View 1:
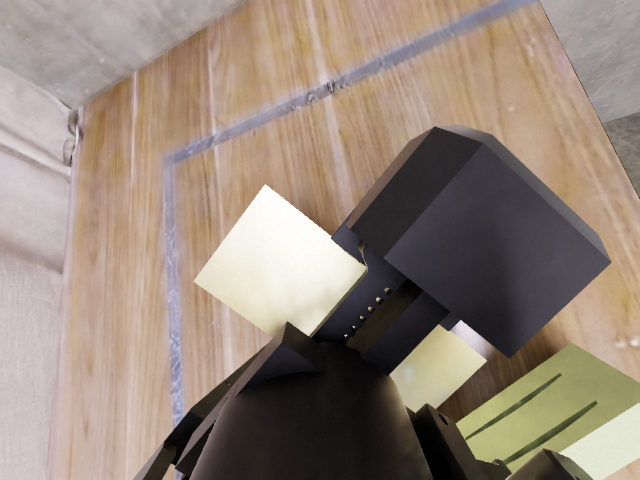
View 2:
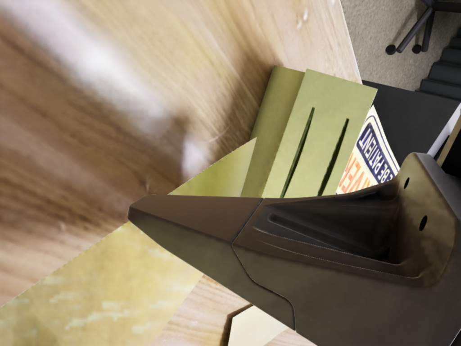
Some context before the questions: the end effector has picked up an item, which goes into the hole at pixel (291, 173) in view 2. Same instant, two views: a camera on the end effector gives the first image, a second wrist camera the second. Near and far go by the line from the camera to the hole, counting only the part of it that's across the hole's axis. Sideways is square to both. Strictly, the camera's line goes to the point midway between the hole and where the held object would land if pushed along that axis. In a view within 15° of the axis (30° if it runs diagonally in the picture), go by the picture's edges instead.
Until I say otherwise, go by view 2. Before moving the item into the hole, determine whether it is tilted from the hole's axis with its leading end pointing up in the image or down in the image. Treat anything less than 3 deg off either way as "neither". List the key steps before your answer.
Leading end at (239, 196)
50 mm back along its center line: (209, 229)
If it were straight, that would be at (207, 214)
The difference has a component of 13.2 px down in the image
At about 1.98 px/mm, that's 13.2 / 1.98 = 6.7 mm
Its rear end leans asin(6.7 / 50) = 8° that way, so its leading end points up in the image
Answer: Up

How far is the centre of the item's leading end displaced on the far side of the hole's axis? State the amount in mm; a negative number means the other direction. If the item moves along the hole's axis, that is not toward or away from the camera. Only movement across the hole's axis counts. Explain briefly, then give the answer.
View 2: leading end at (239, 196), hole at (291, 173)
View 1: leading end at (446, 398), hole at (503, 414)
Let g be the gap along the axis, d the offset away from view 2's camera, and s the offset downward in view 2
s ≈ -4.5 mm
In view 2 it looks 35.2 mm out along the axis: 0.23 g + 0.97 d + 0.04 s = 35.2
In view 1 it looks 25.1 mm out along the axis: 0.65 g + 0.52 d - 0.56 s = 25.1
Solving: g = 6.9 mm, d = 34.8 mm
Answer: 34.8

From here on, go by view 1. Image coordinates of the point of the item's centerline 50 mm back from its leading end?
(395, 360)

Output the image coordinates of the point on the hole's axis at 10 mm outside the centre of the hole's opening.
(493, 403)

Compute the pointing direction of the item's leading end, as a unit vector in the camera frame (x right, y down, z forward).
[0.78, 0.61, 0.11]

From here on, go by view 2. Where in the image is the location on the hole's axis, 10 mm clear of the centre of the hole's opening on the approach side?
(288, 175)

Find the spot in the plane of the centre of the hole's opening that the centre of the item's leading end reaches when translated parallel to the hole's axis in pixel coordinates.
(242, 194)

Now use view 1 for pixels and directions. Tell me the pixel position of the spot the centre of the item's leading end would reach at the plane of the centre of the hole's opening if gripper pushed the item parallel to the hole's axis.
(452, 405)
